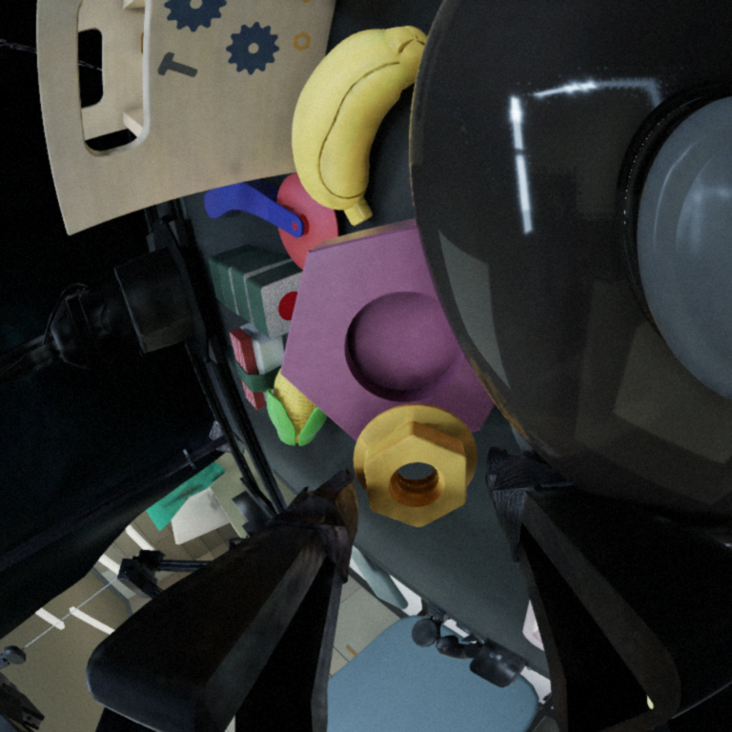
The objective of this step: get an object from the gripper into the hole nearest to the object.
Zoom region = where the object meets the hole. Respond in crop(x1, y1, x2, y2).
crop(230, 230, 550, 550)
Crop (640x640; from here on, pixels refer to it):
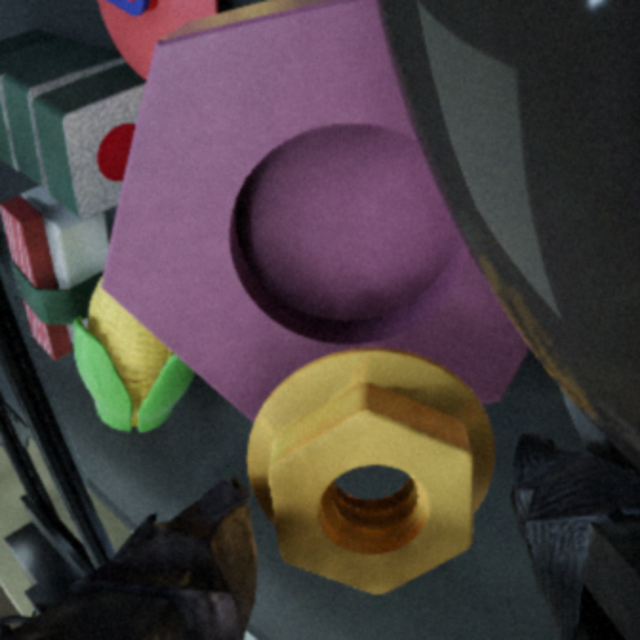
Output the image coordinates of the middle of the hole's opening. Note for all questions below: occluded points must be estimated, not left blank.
[350, 241]
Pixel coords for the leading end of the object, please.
[371, 459]
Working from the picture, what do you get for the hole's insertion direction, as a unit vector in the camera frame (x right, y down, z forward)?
[0.06, -0.44, 0.89]
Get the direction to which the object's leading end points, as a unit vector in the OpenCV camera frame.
[0.10, -0.27, 0.96]
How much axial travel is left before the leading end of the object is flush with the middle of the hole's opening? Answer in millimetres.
22.5 mm
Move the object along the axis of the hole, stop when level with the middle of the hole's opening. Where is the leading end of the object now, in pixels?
[364, 369]
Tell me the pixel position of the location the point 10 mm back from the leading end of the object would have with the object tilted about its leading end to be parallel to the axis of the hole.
[374, 509]
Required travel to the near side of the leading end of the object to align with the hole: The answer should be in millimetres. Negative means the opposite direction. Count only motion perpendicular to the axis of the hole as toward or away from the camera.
+23.3
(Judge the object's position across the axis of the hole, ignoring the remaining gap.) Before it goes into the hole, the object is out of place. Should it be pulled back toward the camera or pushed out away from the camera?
Pulled back
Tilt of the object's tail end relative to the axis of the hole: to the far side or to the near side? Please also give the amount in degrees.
11 degrees to the near side
